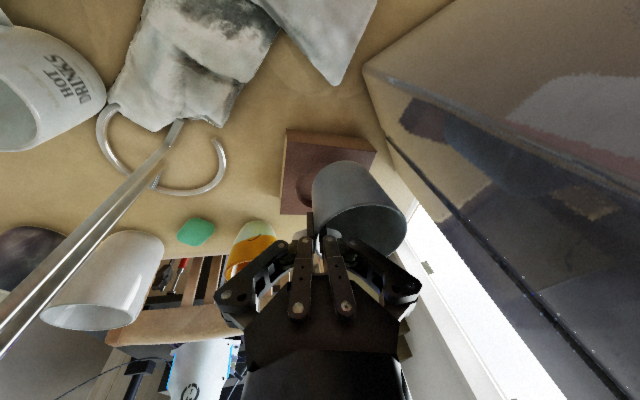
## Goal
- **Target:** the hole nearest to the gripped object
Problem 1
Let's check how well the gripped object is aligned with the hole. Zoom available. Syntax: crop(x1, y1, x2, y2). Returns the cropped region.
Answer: crop(200, 90, 400, 290)
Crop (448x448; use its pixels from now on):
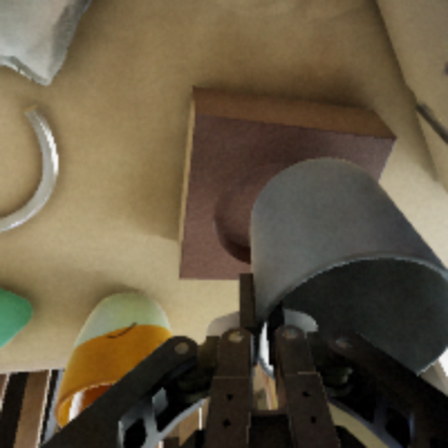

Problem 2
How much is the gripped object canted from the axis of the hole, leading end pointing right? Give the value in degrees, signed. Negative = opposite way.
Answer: 2

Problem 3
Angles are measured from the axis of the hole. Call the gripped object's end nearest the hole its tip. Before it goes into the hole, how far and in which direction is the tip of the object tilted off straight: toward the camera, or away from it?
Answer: 5° away from the camera

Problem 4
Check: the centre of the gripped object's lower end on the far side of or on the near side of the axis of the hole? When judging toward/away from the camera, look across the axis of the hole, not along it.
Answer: Near side

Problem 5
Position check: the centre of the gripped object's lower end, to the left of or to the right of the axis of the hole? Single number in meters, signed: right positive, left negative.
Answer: 0.0223

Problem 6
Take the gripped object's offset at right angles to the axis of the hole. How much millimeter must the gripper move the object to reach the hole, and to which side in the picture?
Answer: 22.3 mm to the left
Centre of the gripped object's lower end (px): x=317, y=218
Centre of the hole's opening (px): x=278, y=219
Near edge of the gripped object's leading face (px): x=299, y=161
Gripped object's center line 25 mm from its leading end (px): x=326, y=244
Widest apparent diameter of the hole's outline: 131 px
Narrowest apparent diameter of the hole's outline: 101 px
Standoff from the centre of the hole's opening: 0.0290 m
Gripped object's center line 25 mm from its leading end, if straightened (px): x=329, y=247
